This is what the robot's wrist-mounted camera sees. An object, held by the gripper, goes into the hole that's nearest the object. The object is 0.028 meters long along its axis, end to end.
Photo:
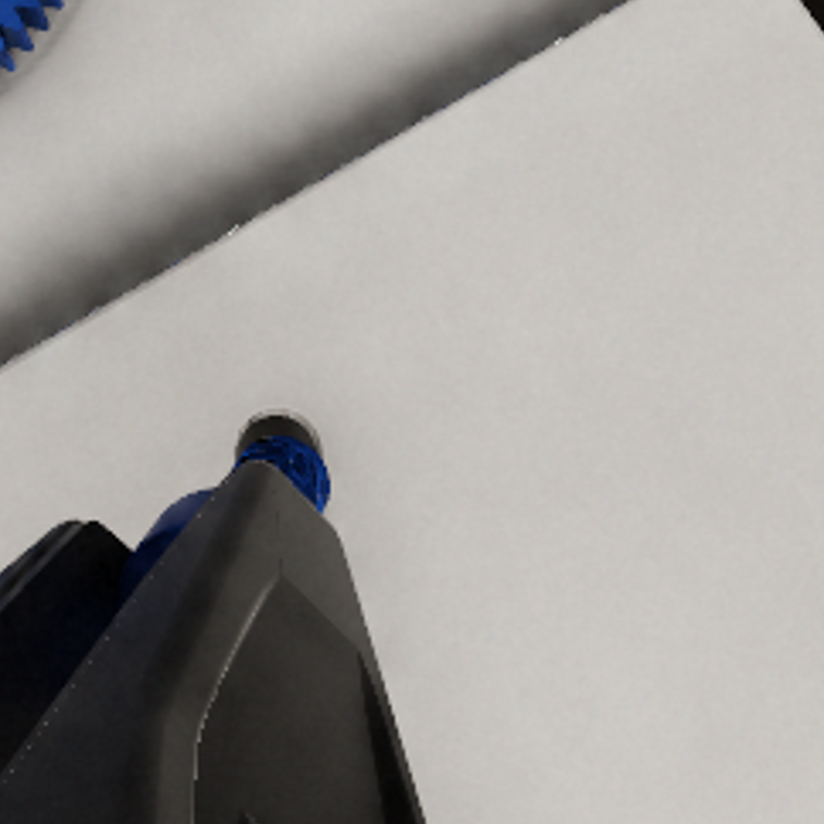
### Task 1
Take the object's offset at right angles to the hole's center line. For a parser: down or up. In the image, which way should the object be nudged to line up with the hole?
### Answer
up
